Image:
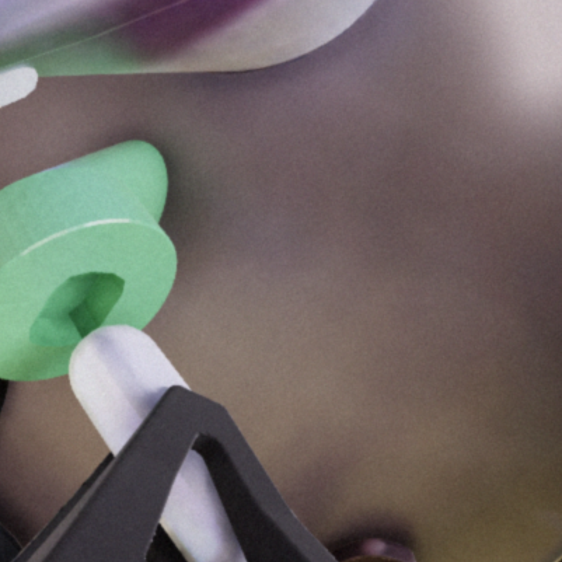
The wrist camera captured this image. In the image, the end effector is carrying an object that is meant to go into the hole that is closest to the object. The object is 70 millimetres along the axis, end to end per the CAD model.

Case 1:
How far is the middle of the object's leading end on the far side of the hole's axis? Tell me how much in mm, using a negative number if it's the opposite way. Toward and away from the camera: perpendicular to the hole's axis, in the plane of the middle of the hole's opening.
2
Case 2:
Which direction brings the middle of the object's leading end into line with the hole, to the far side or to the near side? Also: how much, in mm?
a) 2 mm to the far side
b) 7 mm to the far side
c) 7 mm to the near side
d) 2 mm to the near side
d
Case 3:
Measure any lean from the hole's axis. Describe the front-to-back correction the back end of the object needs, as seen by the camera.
Leaning toward the camera
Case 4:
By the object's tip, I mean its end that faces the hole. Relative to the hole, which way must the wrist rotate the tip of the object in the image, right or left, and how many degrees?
Right, 4 degrees
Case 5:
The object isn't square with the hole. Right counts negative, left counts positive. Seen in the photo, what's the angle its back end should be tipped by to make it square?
4°
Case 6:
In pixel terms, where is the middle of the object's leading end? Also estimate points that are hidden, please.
(93, 338)
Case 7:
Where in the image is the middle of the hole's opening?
(77, 311)
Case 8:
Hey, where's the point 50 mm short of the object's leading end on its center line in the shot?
(207, 498)
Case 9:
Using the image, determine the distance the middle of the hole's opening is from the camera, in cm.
14.4 cm
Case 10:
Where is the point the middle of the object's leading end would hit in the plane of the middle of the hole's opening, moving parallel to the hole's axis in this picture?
(80, 315)
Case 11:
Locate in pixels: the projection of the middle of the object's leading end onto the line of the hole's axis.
(90, 334)
